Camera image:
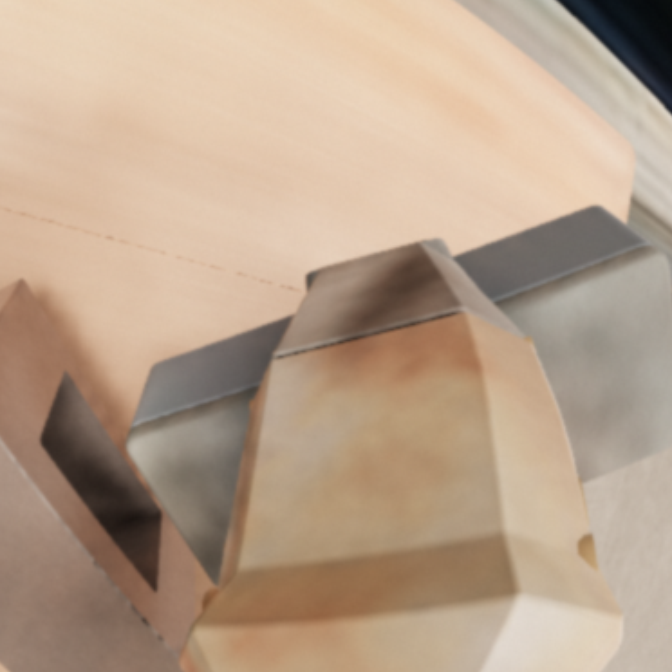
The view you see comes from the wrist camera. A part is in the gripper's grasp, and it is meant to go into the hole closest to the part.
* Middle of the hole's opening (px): [109, 482]
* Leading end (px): [180, 481]
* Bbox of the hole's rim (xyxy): [38, 368, 162, 594]
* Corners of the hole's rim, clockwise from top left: [65, 368], [162, 511], [157, 594], [38, 441]
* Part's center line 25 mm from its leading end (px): [272, 455]
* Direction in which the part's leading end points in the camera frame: [-0.92, 0.33, 0.19]
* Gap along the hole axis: 17.5 mm
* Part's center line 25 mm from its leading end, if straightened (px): [270, 445]
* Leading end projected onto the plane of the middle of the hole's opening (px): [121, 504]
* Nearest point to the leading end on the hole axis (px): [168, 459]

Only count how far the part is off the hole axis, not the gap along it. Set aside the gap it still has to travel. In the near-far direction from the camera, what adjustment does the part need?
Move it nearer the camera.

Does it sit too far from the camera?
Yes.

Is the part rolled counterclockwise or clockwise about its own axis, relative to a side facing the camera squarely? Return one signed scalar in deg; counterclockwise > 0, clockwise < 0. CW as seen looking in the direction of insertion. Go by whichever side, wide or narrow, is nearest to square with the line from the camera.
+36

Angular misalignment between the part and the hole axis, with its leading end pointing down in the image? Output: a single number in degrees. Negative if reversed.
-5

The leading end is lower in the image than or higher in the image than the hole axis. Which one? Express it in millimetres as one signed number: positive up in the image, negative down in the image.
-6.5

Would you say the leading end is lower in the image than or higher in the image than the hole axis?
Lower

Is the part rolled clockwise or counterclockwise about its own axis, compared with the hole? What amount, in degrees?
0 degrees

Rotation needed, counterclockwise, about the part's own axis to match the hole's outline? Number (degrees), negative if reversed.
0

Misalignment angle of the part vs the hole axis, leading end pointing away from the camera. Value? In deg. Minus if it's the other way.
+5

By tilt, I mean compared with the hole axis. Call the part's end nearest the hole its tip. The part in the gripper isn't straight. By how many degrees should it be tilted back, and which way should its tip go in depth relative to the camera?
5°, tip toward the camera
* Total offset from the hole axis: 6.9 mm
